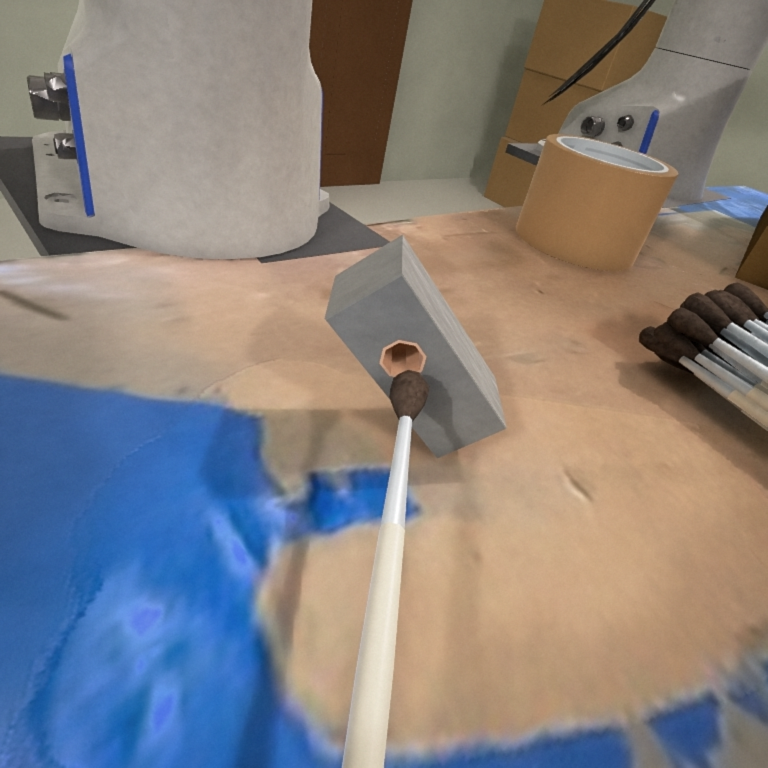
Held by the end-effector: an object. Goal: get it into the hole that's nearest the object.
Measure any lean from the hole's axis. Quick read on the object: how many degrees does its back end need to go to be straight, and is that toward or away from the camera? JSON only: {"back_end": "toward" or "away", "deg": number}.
{"back_end": "toward", "deg": 3}
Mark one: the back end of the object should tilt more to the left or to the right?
right
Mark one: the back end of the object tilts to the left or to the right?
left
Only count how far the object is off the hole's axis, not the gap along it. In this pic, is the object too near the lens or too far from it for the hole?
Too far
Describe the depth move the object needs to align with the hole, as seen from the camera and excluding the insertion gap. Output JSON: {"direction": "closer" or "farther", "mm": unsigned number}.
{"direction": "closer", "mm": 2}
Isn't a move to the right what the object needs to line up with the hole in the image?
No
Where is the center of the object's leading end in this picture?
(410, 377)
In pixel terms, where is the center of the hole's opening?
(402, 360)
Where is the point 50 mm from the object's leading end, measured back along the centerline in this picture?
(395, 503)
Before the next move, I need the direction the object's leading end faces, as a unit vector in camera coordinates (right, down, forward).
[0.12, -0.63, 0.76]
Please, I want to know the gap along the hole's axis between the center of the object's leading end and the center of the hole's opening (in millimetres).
8 mm
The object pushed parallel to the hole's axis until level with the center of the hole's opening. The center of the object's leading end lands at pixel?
(410, 364)
